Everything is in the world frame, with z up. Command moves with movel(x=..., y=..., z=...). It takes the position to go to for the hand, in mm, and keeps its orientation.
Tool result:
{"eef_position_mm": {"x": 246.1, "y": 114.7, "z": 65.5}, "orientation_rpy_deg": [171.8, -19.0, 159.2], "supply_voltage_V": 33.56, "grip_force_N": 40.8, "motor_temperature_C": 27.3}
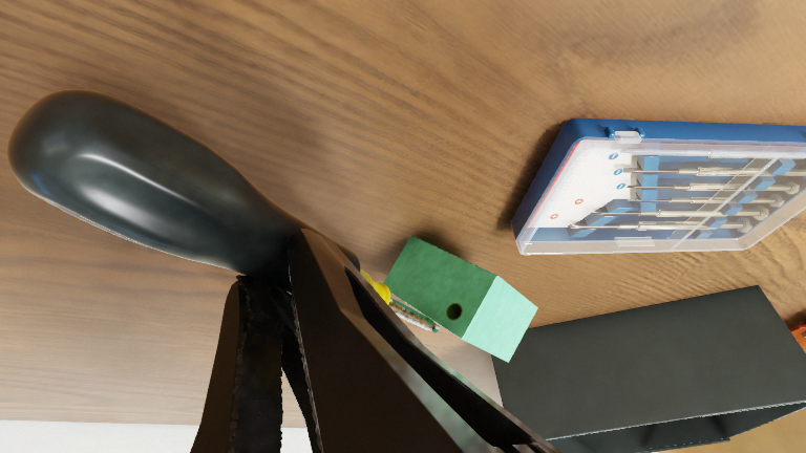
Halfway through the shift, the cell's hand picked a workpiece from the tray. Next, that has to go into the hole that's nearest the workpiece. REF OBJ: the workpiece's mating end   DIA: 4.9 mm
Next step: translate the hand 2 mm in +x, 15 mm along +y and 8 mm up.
movel(x=248.1, y=129.7, z=73.5)

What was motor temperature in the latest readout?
27.3 C
